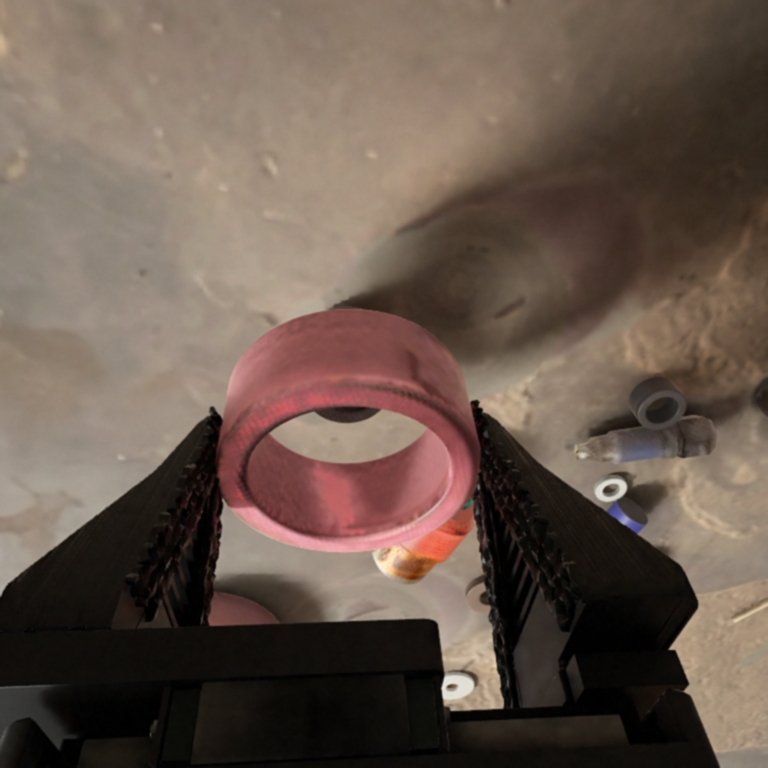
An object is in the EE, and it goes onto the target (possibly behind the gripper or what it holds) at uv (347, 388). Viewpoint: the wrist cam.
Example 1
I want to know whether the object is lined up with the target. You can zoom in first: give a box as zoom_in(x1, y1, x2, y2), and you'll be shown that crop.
zoom_in(170, 240, 550, 620)
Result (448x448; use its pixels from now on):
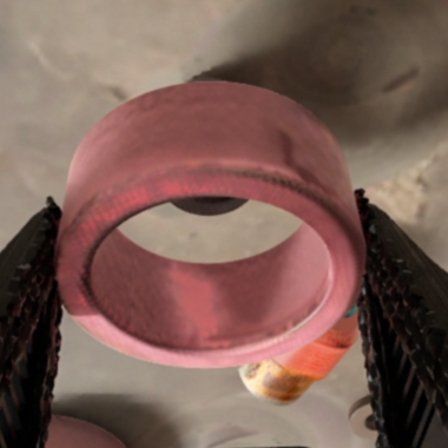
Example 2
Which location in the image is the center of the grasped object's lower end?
(210,192)
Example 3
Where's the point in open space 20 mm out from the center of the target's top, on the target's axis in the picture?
(209,222)
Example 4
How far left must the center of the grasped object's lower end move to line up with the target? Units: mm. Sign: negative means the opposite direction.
0
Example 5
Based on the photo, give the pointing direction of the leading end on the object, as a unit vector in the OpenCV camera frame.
[-0.06, -0.68, 0.73]
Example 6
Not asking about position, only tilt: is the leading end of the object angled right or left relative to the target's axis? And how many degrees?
0°
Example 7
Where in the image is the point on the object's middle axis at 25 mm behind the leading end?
(212,269)
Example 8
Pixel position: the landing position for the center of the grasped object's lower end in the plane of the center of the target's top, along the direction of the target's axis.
(210,175)
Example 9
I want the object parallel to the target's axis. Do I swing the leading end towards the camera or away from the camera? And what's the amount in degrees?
Away, 9°
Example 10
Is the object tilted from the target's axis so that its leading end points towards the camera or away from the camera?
Towards
